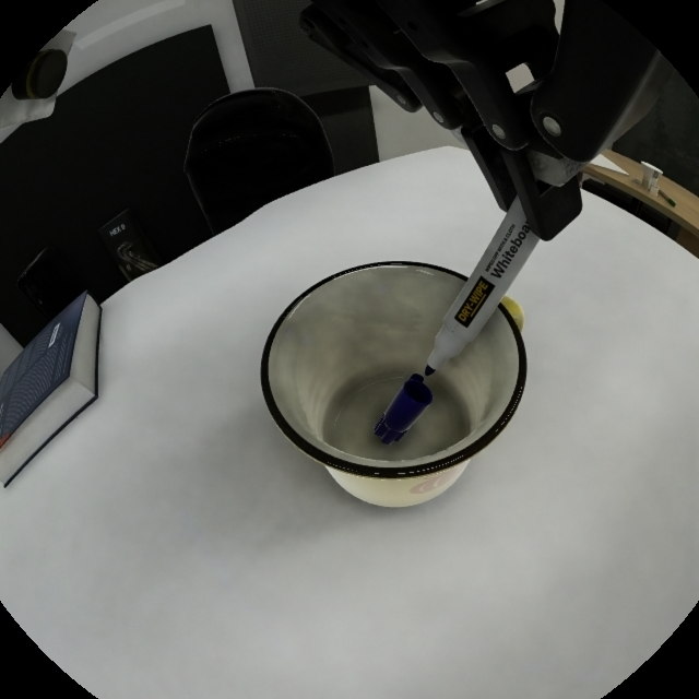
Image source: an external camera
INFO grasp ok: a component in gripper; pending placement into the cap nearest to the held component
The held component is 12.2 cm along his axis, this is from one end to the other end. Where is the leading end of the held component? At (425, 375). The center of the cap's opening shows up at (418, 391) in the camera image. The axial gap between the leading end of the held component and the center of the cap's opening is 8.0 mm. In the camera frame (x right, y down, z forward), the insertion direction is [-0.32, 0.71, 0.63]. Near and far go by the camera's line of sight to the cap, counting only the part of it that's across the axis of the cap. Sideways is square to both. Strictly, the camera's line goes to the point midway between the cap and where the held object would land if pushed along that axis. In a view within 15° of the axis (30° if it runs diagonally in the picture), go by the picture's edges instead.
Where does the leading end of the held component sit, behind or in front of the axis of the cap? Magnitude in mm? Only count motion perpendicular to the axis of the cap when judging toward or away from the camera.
3.1 mm behind

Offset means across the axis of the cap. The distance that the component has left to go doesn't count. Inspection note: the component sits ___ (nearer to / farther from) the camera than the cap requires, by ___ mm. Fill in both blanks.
Farther from, 3.1 mm

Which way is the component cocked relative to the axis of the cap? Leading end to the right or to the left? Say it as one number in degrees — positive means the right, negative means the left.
0
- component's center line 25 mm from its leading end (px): (454, 335)
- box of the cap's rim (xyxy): [406, 381, 430, 403]
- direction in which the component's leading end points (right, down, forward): [-0.33, 0.71, 0.62]
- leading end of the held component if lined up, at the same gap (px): (426, 380)
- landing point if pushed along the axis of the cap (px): (417, 386)
